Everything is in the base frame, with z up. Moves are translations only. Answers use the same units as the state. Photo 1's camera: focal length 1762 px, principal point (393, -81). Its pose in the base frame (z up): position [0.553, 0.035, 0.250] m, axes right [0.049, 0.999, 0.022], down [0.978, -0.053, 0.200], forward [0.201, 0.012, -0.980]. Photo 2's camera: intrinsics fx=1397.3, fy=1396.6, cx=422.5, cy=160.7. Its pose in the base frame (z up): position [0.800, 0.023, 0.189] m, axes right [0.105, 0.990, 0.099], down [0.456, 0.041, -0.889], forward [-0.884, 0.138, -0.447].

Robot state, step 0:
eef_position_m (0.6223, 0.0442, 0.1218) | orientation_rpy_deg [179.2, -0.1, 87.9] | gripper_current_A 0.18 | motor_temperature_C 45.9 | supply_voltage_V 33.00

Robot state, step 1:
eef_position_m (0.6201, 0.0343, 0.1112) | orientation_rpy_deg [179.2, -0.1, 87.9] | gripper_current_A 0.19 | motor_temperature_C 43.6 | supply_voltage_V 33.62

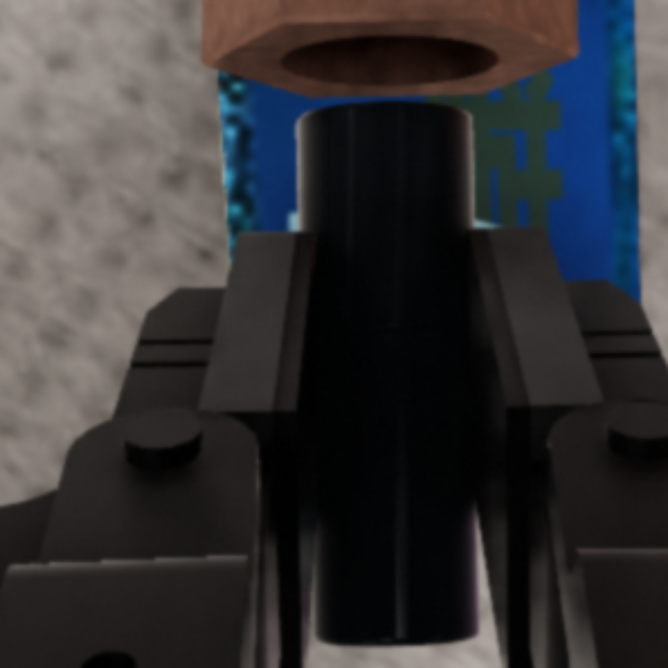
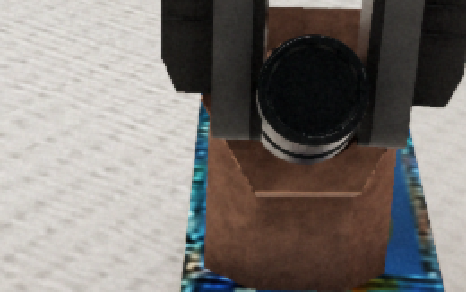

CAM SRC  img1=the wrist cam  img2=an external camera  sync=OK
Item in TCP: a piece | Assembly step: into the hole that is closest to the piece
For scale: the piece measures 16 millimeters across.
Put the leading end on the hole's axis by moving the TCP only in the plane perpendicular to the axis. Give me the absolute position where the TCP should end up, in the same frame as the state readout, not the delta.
(0.6189, 0.0349, 0.1134)
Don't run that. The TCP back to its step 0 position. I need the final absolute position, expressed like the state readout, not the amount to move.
(0.6223, 0.0442, 0.1218)
